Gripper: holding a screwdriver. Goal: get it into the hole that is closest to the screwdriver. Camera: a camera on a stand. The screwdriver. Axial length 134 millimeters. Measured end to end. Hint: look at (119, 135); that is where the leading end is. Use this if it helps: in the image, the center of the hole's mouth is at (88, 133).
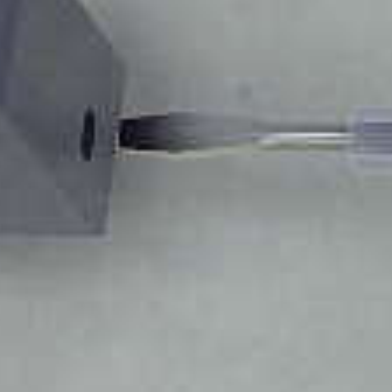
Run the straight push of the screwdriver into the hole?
No. Shift the screwdriver 7 mm closer to the camera. Then push it straight in.
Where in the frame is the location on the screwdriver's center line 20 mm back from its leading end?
(325, 137)
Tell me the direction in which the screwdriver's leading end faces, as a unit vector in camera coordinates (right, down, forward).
[-0.98, -0.02, 0.20]
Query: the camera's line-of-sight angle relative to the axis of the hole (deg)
71 degrees
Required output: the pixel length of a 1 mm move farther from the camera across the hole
3.5
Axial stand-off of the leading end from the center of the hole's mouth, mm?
1 mm
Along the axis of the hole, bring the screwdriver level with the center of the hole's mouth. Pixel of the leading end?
(112, 135)
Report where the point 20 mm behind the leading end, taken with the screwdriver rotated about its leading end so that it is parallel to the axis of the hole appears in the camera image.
(323, 137)
